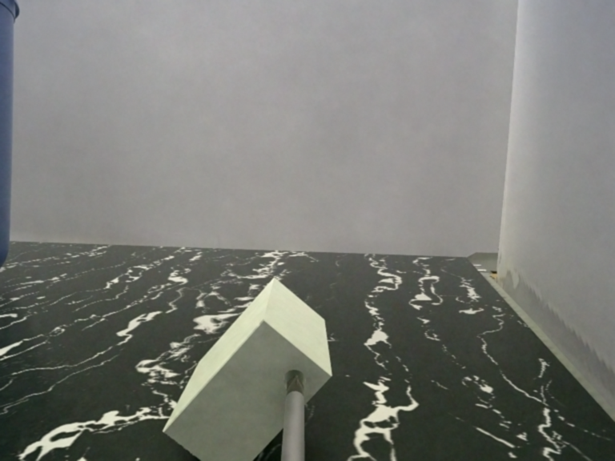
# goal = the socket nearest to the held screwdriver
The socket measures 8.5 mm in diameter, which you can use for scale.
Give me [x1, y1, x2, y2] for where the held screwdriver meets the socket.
[250, 330, 350, 430]
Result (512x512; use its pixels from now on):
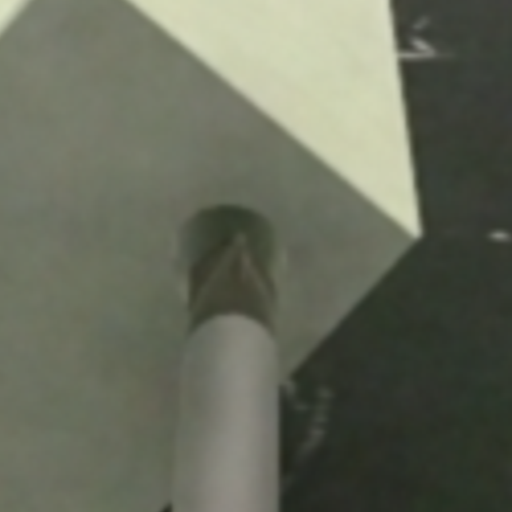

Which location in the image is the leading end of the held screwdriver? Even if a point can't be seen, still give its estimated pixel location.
x=234, y=242

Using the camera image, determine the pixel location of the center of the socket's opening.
x=226, y=260

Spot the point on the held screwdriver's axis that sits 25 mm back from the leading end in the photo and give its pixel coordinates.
x=227, y=436

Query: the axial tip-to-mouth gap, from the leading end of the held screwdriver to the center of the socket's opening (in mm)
1.8 mm

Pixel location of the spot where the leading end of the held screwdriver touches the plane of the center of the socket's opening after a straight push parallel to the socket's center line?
x=235, y=230

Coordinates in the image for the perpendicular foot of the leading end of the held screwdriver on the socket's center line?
x=226, y=273

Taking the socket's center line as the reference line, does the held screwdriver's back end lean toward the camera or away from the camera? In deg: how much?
Toward, 1°

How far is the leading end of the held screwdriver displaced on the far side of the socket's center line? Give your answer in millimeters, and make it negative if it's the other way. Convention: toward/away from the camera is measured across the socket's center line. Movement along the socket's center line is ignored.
-2.3

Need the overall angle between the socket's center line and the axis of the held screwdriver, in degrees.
1°
